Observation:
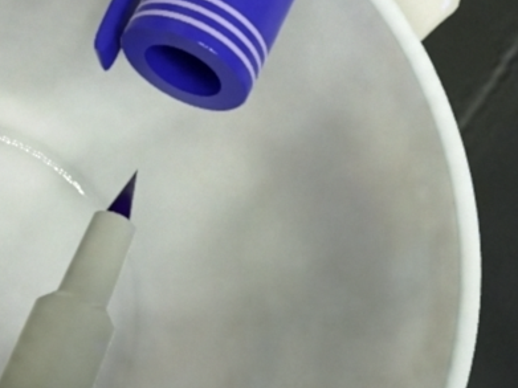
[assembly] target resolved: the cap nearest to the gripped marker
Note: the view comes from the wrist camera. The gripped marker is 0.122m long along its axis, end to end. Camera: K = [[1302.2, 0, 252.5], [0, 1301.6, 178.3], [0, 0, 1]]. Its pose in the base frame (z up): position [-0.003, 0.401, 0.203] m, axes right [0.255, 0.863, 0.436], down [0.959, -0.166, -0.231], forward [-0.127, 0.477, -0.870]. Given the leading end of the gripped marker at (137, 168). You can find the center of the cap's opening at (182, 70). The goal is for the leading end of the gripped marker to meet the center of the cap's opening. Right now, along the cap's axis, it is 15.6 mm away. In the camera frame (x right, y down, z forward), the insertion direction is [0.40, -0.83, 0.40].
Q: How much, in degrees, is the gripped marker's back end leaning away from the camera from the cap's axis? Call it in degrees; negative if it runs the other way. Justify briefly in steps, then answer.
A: Leading end at (137, 168)
20 mm back along its center line: (78, 309)
If it were straight, that would be at (64, 308)
The difference has a component of 3.9 px towards the camera
At about 2.18 px/mm, that's 3.9 / 2.18 = 1.8 mm
Its back end leans asin(1.8 / 20) = 5° that way, so its leading end points away from the camera
Answer: -5
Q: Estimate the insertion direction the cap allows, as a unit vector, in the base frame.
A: [-0.74, 0.67, 0.02]
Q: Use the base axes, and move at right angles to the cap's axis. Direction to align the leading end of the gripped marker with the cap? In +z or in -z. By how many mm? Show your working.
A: Move right ≈ -0.8 mm, along [0.66, 0.72, 0.20]
Move away from the camera ≈ 1.6 mm, along [0.12, 0.17, -0.98]
z: -0.8 × 0.2 + 1.6 × -0.98 = -1.7 mm
Answer: -z, 1.7 mm
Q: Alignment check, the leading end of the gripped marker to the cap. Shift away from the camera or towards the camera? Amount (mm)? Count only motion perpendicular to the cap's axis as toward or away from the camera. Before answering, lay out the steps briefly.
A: Leading end at (137, 168), cap at (182, 70)
Gap along the axis ≈ 15.6 mm
Pushed straight in, it lands at (190, 68)
Its miss has a component of 5.5 px towards the camera
Scale that way ≈ 3.42 px/mm
Offset = 5.5 / 3.42 = 1.6 mm
Answer: Away, 1.6 mm
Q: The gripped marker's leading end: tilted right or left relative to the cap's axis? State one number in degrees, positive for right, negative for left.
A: -4
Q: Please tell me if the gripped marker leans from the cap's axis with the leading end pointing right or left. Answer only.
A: Left
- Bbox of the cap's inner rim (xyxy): [144, 44, 221, 96]
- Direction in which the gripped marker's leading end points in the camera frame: [0.31, -0.83, 0.47]
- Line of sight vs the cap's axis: 64 degrees
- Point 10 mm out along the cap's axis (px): (149, 133)
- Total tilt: 7 degrees
